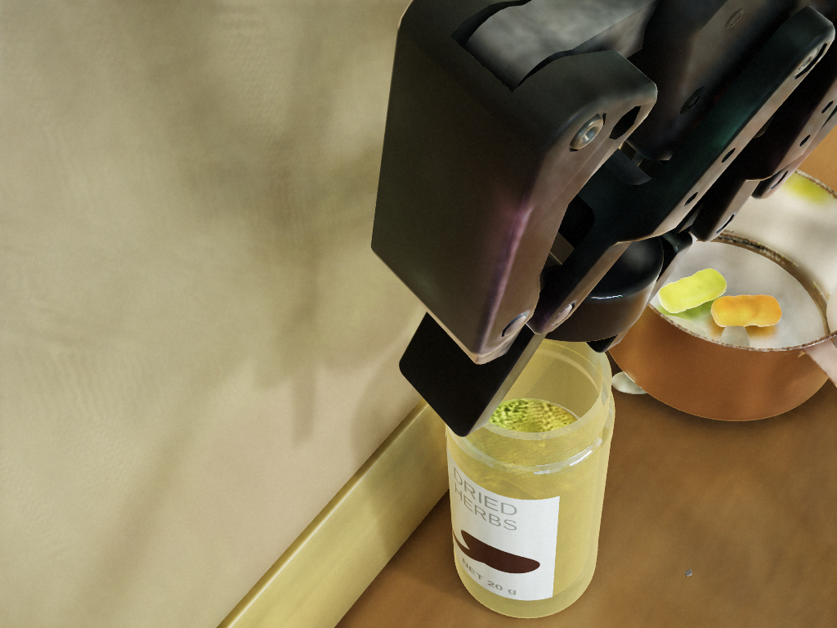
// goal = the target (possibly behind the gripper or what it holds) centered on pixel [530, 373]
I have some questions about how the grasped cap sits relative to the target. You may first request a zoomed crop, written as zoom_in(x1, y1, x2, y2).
zoom_in(240, 100, 690, 550)
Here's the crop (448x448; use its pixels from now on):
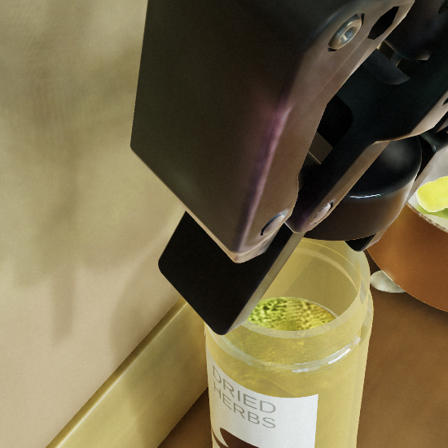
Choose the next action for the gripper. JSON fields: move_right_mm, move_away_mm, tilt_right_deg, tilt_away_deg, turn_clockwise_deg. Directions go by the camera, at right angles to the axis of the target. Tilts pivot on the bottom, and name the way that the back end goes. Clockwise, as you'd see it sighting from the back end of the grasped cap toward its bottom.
{"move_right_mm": -2.5, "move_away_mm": 1.3, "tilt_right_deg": -14, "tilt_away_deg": -8, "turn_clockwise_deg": 0}
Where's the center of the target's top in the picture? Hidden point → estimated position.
(288, 272)
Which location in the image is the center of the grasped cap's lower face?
(303, 169)
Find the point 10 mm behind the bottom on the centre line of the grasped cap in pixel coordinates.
(316, 132)
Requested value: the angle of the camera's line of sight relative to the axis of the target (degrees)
39°
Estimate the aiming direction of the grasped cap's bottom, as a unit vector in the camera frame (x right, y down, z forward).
[-0.20, 0.74, 0.65]
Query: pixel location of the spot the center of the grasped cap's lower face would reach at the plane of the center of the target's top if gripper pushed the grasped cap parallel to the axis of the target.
(299, 276)
